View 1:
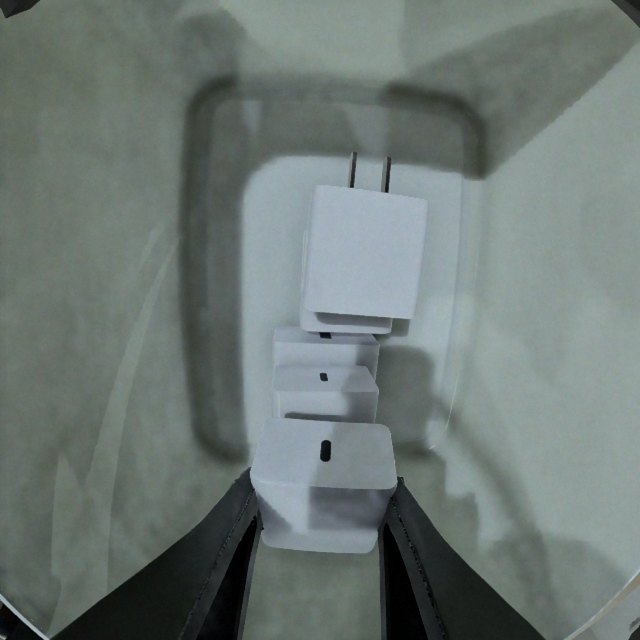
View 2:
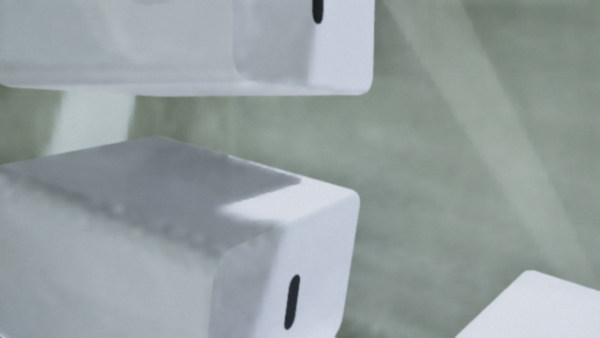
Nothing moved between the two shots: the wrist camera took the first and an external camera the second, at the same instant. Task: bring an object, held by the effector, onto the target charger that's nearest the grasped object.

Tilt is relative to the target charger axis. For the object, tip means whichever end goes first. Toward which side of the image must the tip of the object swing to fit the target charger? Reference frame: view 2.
Left
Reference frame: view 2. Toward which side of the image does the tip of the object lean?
Right
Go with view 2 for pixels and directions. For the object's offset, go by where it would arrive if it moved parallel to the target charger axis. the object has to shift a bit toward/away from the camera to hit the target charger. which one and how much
toward, 1.2 mm
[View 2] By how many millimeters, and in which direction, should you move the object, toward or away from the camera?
1.2 mm toward the camera
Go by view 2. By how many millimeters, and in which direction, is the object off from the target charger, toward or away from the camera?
1.2 mm away from the camera
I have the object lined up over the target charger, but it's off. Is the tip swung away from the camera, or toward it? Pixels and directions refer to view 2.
Toward the camera.
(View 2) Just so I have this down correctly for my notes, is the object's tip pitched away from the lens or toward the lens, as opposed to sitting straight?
Toward
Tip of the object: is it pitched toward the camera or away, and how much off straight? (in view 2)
Toward, 12°
